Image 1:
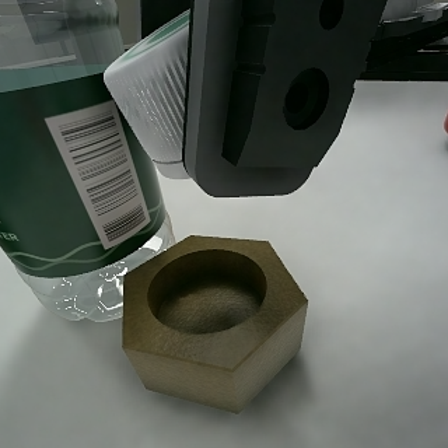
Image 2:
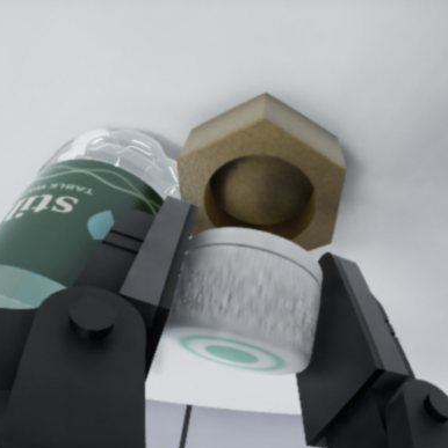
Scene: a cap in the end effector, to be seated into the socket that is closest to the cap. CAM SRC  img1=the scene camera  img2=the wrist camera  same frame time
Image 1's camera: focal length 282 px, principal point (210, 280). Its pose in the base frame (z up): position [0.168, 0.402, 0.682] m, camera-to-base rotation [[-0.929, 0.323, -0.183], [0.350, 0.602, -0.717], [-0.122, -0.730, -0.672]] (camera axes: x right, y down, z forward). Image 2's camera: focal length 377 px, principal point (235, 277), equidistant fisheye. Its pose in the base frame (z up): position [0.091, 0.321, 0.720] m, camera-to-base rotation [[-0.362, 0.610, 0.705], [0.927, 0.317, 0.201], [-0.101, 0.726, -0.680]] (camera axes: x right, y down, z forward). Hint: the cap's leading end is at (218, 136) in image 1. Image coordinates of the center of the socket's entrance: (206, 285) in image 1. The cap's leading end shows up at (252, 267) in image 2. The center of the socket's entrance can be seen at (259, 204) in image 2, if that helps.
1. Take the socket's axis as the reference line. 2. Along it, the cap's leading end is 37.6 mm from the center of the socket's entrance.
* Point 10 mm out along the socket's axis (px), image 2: (257, 224)
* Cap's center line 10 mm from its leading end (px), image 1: (198, 86)
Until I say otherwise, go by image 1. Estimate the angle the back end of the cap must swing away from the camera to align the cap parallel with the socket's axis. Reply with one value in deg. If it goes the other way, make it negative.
+4.6
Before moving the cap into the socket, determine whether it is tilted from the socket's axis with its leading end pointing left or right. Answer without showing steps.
Right
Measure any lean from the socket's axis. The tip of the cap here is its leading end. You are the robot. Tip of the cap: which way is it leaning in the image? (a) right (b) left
a
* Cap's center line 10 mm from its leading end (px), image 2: (242, 310)
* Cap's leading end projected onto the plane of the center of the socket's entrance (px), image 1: (231, 267)
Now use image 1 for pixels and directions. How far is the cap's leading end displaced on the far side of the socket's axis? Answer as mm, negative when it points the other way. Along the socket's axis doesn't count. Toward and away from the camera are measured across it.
+6
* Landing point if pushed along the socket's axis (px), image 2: (261, 175)
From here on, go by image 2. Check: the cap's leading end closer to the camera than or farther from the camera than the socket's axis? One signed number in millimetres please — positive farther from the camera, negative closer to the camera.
-10
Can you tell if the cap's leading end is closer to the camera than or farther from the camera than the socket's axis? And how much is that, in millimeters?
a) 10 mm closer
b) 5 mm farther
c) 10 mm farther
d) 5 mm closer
a
